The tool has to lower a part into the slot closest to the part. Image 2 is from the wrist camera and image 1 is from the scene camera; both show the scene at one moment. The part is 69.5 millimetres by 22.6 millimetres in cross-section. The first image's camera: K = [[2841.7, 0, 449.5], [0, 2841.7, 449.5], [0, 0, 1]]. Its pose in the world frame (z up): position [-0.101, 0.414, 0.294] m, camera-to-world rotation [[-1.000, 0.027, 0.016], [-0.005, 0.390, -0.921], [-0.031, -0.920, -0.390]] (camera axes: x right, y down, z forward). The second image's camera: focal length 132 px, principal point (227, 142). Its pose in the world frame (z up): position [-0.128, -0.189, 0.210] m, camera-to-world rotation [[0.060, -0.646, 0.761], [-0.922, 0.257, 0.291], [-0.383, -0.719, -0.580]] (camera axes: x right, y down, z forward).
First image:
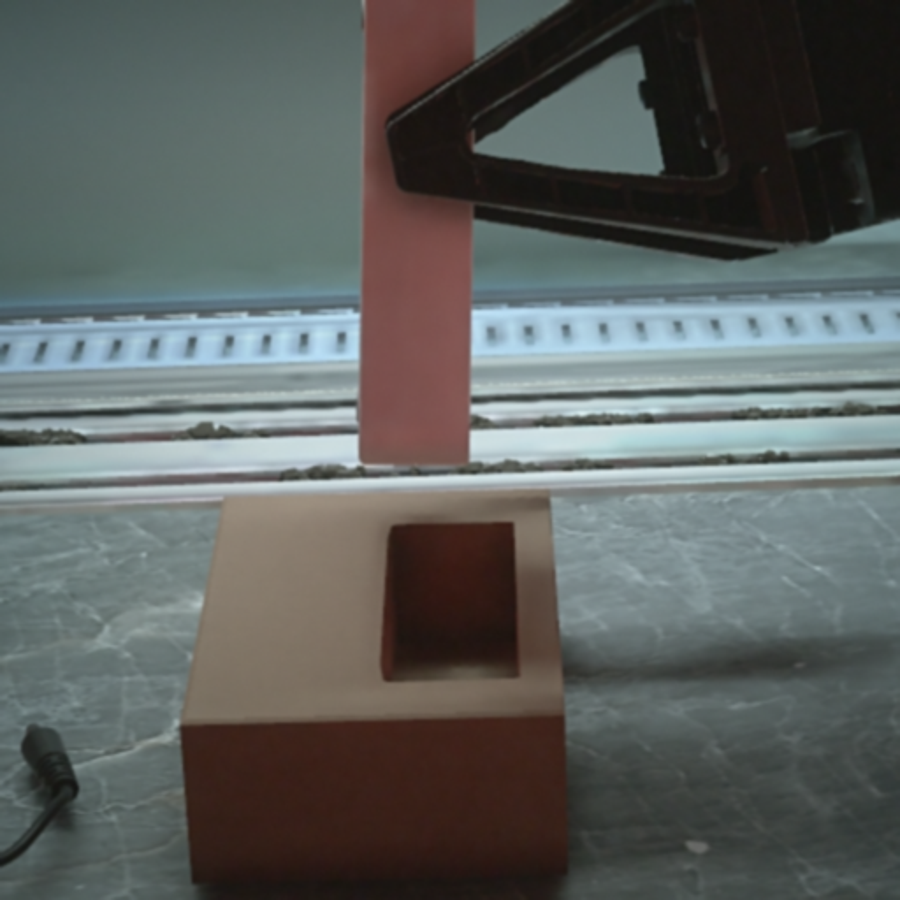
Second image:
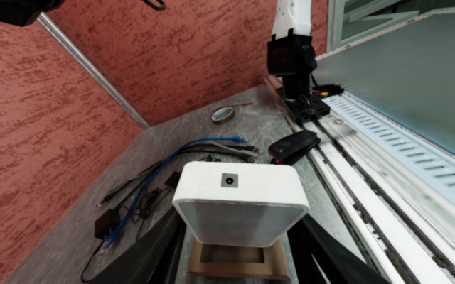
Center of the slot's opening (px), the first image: (450, 597)
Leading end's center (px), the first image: (416, 465)
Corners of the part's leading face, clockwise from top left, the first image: (358, 465), (368, 463), (469, 465), (469, 467)
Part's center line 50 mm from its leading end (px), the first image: (420, 225)
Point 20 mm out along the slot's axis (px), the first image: (447, 509)
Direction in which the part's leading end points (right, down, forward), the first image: [-0.01, 1.00, 0.00]
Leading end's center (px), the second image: (233, 232)
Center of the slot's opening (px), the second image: (230, 246)
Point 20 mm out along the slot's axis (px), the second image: (223, 241)
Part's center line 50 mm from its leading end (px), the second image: (235, 215)
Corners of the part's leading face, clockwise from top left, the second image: (206, 219), (261, 222), (264, 247), (202, 243)
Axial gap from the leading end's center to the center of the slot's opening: 24.3 mm
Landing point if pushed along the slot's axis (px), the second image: (241, 239)
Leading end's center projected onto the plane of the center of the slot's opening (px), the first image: (420, 570)
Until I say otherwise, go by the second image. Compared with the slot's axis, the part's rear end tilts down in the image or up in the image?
Down
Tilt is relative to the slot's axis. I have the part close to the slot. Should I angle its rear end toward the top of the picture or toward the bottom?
Top
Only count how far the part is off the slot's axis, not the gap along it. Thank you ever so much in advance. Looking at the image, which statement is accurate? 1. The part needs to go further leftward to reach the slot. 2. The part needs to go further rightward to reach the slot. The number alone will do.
1
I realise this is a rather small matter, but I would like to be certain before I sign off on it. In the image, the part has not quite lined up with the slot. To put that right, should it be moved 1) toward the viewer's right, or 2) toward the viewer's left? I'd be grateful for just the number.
2
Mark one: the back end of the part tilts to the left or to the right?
right
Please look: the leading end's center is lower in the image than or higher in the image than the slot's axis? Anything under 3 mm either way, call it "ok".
Higher
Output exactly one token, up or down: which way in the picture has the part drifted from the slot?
up
